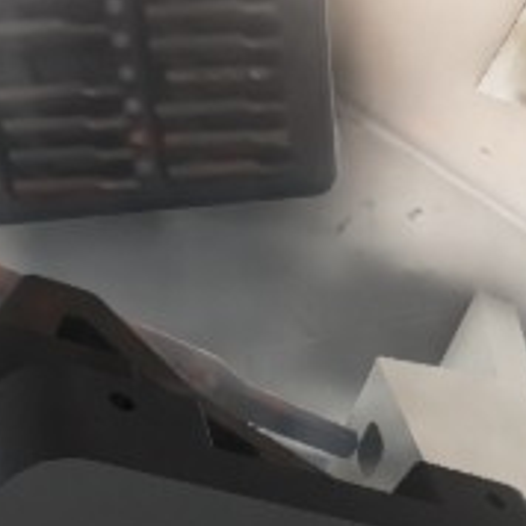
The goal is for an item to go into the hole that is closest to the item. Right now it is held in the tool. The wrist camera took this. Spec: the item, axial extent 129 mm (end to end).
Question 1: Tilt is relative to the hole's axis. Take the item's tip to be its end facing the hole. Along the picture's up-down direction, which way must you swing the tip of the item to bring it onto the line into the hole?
Upward
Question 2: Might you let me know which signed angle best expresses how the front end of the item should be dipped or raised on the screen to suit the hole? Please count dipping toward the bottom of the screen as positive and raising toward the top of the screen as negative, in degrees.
-12.8°
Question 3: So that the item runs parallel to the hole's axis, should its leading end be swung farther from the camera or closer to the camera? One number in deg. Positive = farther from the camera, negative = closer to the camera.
0.7
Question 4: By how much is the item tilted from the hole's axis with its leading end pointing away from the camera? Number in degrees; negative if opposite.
-0.7
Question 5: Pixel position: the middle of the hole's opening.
(370, 449)
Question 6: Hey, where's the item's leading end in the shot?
(353, 446)
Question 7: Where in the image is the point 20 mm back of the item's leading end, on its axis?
(266, 410)
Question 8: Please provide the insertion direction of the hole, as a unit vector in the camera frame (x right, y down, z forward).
[0.92, 0.17, 0.35]
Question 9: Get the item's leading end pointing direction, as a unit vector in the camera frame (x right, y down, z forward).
[0.87, 0.39, 0.31]
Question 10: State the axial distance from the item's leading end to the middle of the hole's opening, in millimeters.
2.9
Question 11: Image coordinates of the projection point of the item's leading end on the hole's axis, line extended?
(357, 448)
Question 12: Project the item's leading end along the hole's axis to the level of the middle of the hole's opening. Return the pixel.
(366, 448)
